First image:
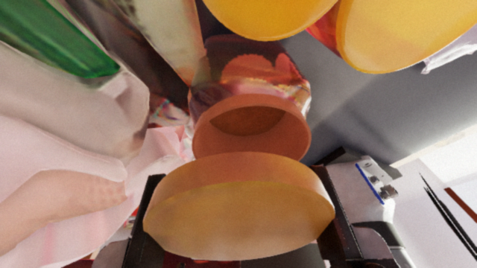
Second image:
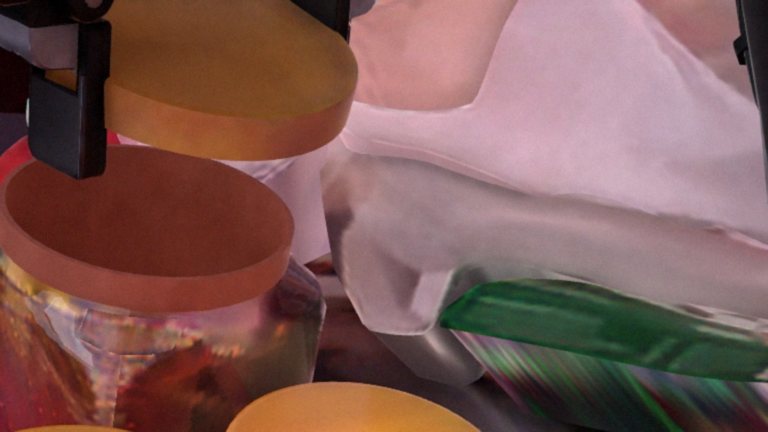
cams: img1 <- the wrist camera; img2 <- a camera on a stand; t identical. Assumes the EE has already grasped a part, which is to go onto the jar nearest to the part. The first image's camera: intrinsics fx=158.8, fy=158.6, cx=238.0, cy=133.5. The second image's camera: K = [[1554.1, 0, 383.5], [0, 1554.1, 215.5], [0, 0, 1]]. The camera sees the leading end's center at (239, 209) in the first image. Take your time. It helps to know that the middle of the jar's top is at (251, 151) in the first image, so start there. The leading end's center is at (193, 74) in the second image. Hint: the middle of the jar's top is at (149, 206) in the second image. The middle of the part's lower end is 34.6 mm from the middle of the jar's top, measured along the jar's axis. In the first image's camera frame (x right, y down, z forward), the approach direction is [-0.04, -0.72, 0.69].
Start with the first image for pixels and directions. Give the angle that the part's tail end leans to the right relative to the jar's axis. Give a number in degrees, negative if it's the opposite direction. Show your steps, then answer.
Leading end at (239, 209)
10 mm back along its center line: (240, 231)
If it were straight, that would be at (240, 232)
The difference has a component of 0.5 px to the right
At about 2.26 px/mm, that's 0.5 / 2.26 = 0.2 mm
Its tail end leans asin(0.2 / 10) = 1° that way, so its leading end points to the left
=> 1
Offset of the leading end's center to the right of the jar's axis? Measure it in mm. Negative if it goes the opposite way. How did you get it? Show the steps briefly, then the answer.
Leading end at (239, 209), jar at (251, 151)
Gap along the axis ≈ 34.6 mm
Pushed straight on, it lands at (237, 152)
Its miss has a component of 14.2 px to the left
Scale that way ≈ 1.57 px/mm
Offset = 14.2 / 1.57 = 9.0 mm
=> -9.0
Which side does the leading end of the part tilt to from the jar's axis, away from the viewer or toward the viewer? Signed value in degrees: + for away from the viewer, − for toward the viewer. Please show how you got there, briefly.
If it were straight, the part would be seen about 71° from end-on
It's seen about 64° from end-on
Its tail end leans 71 - 64 = 7° toward the viewer, so its leading end points away from the viewer
=> 7
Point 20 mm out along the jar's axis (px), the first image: (254, 180)
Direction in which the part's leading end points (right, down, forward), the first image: [-0.05, -0.63, 0.78]
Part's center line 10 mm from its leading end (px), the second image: (202, 38)
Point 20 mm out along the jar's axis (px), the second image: (158, 134)
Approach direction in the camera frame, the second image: [-0.18, 0.88, 0.43]
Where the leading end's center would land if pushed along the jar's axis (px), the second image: (176, 199)
